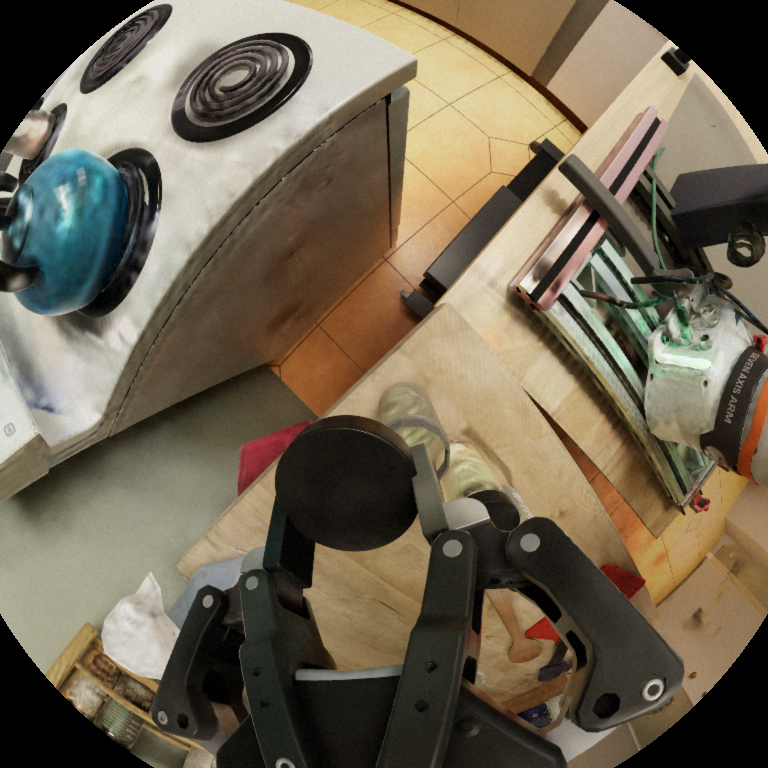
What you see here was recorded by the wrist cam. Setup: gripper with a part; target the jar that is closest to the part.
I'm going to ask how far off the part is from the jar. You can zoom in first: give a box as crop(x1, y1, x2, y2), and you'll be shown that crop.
crop(290, 290, 610, 610)
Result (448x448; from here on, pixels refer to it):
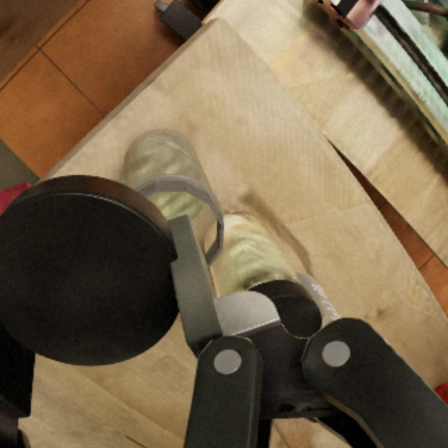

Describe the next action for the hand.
Shift the part 26.9 mm right and 19.9 mm to the far side. Then guide it straight on.

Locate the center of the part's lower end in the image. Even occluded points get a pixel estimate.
(84, 265)

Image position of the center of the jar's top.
(170, 238)

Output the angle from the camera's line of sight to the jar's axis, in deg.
27°

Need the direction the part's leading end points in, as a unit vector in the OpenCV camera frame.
[0.04, -0.20, 0.98]

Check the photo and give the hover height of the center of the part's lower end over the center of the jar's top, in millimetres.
56.5 mm

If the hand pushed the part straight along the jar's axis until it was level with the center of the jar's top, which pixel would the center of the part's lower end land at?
(103, 190)

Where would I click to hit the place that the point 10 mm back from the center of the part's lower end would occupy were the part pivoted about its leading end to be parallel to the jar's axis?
(79, 285)
